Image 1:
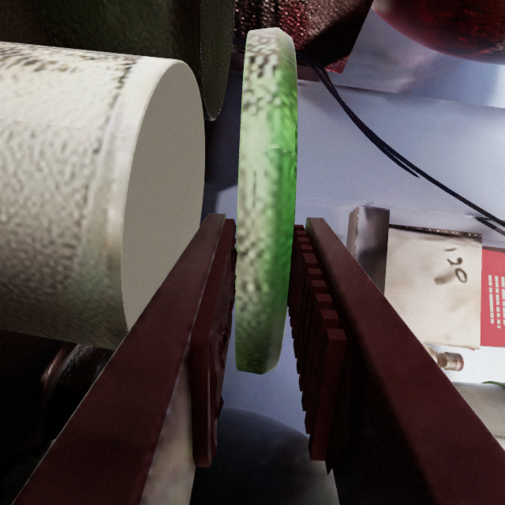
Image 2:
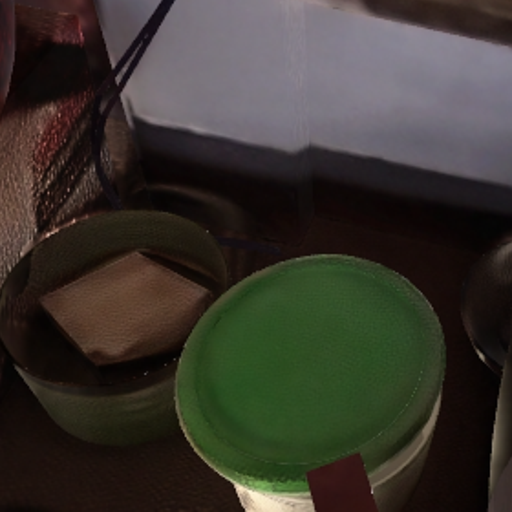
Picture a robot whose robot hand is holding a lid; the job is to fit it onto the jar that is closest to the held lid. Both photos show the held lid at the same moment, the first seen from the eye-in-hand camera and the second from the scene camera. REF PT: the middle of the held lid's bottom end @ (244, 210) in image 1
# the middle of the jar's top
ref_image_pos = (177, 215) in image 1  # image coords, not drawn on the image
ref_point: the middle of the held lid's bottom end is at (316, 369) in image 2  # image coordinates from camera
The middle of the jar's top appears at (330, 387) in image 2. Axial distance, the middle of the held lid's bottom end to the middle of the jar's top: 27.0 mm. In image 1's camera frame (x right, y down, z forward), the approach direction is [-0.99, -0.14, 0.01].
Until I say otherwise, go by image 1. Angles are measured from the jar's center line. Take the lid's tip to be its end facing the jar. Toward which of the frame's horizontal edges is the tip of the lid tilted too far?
Toward the bottom edge
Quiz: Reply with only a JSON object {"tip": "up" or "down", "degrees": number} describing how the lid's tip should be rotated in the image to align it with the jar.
{"tip": "up", "degrees": 6}
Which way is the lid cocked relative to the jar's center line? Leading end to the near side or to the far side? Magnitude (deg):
1 degree to the near side
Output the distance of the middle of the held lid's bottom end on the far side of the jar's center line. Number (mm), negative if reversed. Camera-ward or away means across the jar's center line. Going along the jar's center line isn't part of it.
-5.0
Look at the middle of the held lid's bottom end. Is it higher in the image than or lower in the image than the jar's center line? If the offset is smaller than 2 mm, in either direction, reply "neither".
higher
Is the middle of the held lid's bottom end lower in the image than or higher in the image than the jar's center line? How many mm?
5.4 mm higher
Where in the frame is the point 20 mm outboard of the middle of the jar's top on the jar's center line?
(225, 221)
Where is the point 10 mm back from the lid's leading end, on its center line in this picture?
(269, 211)
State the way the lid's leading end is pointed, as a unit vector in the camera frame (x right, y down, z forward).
[-1.00, -0.04, 0.00]
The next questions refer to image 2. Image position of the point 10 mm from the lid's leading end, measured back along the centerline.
(313, 358)
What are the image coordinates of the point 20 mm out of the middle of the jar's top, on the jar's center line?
(329, 367)
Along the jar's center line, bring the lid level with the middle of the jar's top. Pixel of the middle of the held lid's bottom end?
(318, 396)
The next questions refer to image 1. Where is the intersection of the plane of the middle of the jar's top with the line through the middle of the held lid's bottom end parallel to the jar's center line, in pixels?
(176, 201)
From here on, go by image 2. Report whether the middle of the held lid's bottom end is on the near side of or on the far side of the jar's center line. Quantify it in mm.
4.4 mm to the near side
